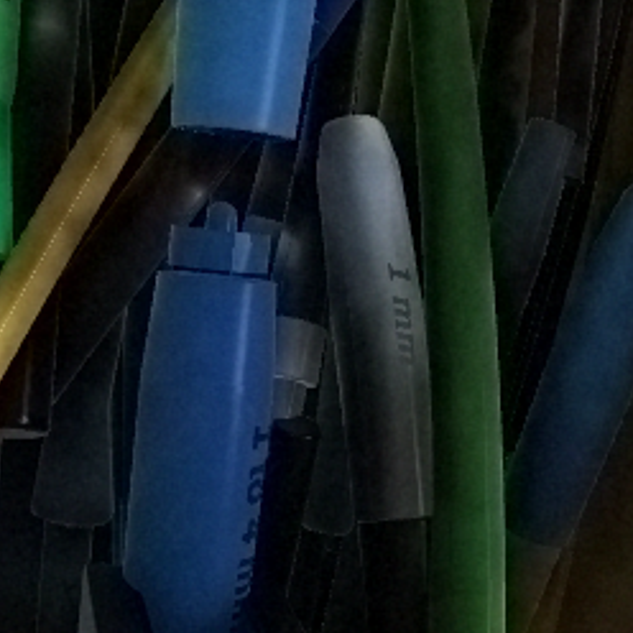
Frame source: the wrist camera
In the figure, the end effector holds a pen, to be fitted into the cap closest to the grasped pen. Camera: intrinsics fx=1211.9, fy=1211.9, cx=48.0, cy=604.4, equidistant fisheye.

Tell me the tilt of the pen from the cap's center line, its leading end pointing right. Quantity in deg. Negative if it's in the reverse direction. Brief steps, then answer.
Leading end at [223, 201]
50 mm back along its center line: [188, 573]
If it were straight, that would be at [180, 571]
The difference has a component of 7.9 px right
At about 7.33 px/mm, that's 7.9 / 7.33 = 1.1 mm
Its back end leans asin(1.1 / 50) = 1° that way, so its leading end points left
So: -1
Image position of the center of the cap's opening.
[232, 132]
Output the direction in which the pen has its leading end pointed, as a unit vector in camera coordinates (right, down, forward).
[0.07, -0.95, -0.32]
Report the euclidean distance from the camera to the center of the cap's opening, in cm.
15.7 cm
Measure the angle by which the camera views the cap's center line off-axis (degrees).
86 degrees
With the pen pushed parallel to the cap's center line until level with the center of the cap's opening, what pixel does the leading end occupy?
[230, 133]
